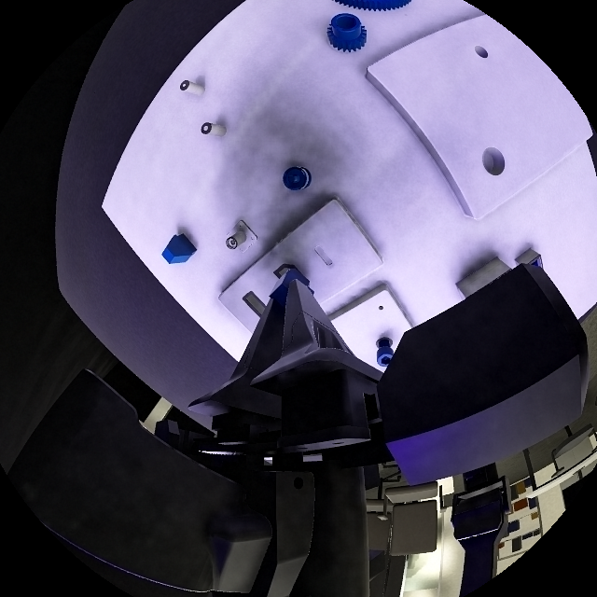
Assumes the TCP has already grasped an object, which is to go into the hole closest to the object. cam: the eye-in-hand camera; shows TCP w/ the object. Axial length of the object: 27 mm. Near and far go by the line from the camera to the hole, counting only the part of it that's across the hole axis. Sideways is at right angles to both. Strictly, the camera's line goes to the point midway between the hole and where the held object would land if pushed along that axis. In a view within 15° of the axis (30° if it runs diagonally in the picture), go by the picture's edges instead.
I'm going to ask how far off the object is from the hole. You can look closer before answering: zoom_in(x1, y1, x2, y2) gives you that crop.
zoom_in(240, 220, 340, 320)
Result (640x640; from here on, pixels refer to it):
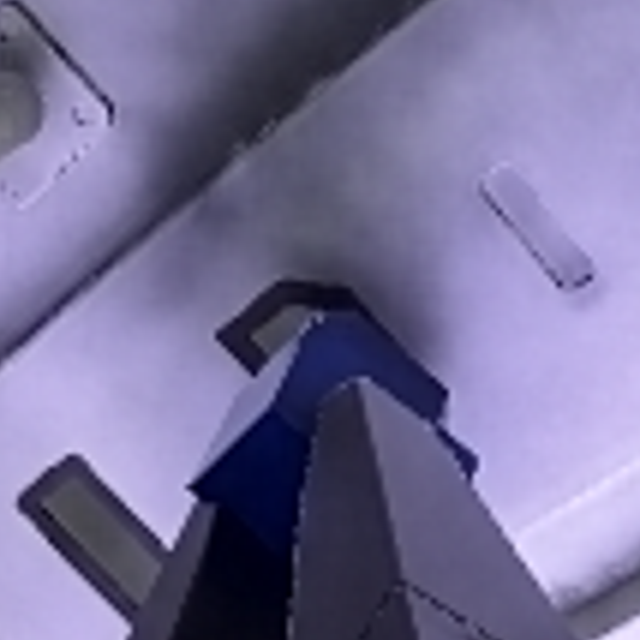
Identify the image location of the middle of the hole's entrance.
(336, 378)
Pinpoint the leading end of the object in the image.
(377, 373)
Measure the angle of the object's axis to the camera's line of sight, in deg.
32 degrees
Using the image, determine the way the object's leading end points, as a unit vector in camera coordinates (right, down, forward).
[0.19, -0.56, 0.81]
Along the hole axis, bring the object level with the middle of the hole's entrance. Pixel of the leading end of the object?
(383, 362)
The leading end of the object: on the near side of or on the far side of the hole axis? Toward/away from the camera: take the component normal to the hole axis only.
Near side
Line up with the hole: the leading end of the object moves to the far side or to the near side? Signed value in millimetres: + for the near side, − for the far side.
-4.3
